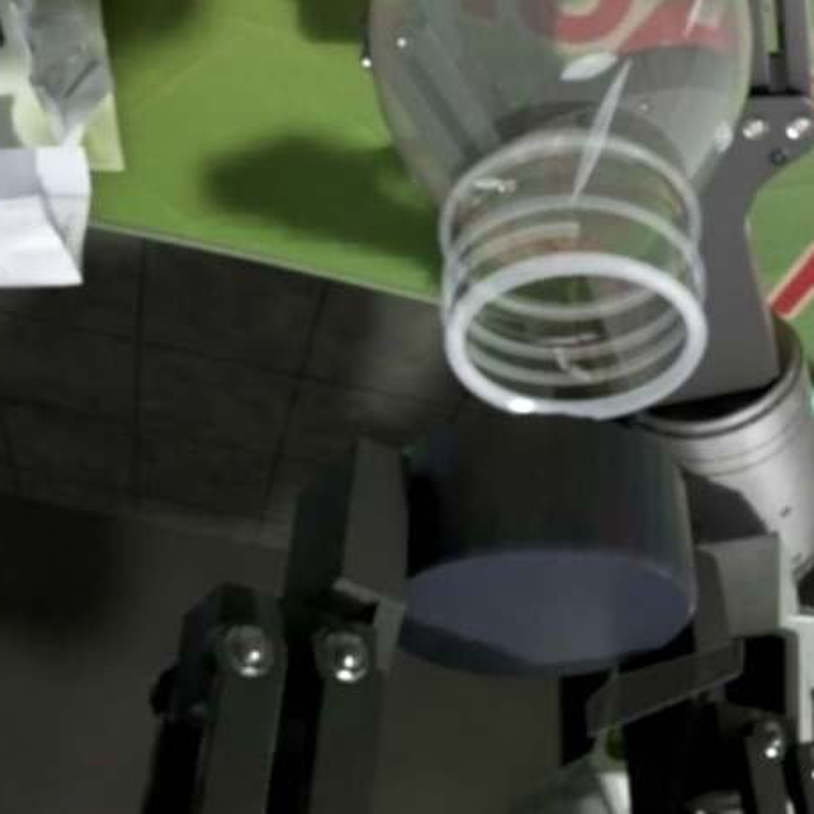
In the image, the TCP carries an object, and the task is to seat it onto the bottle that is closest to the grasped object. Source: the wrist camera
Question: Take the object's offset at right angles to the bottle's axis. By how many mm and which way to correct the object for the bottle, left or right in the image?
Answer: 6 mm right
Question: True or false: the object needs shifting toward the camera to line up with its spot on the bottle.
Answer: True
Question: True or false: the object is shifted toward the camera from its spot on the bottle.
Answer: False
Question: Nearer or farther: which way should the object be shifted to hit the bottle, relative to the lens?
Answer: Nearer
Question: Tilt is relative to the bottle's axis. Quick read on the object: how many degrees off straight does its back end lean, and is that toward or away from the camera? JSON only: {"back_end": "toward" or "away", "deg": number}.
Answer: {"back_end": "toward", "deg": 3}
